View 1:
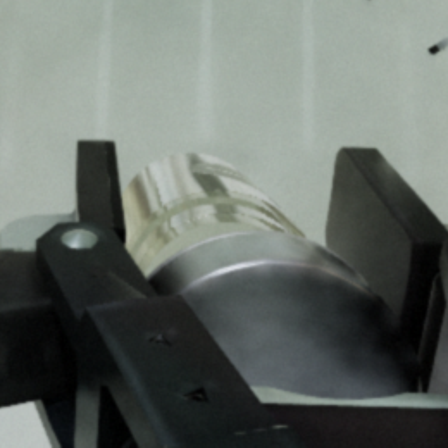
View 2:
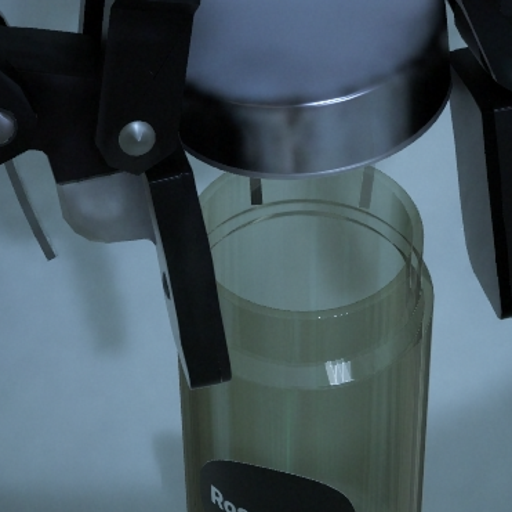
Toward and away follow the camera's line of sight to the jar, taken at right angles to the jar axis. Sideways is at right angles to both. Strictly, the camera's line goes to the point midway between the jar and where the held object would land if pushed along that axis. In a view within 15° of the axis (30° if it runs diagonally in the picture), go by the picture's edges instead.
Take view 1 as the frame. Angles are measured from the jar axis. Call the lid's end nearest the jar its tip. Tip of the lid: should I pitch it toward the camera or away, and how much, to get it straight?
Away, 7°

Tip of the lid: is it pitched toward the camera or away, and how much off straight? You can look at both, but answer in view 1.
Toward, 7°

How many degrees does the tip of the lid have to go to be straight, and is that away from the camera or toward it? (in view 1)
7°, away from the camera

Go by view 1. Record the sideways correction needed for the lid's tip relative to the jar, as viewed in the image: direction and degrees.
Right, 2°
